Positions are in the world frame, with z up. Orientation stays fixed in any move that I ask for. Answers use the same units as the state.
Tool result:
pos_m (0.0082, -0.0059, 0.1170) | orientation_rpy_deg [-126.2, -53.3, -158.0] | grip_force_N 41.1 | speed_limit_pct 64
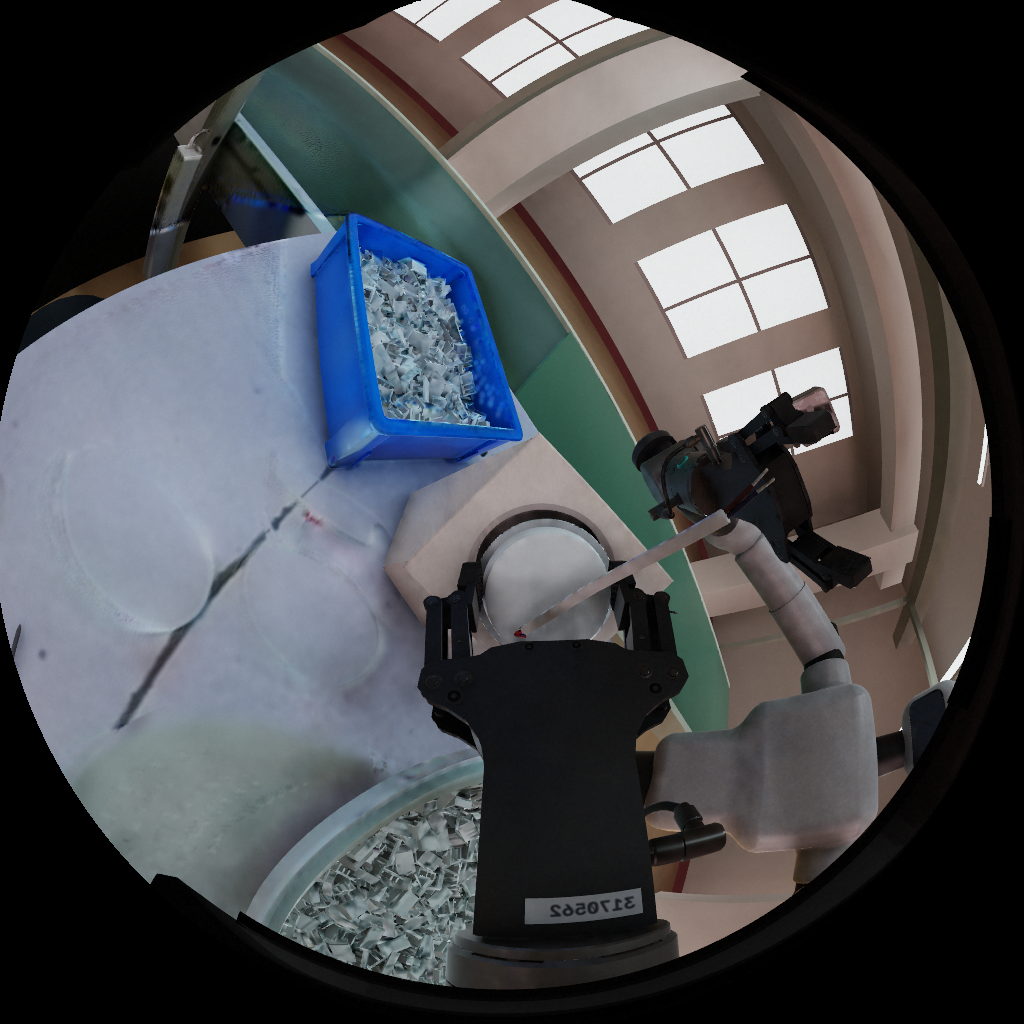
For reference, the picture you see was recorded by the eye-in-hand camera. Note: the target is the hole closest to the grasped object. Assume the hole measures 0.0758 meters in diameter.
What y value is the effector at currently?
-0.0059

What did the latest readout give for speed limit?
64%
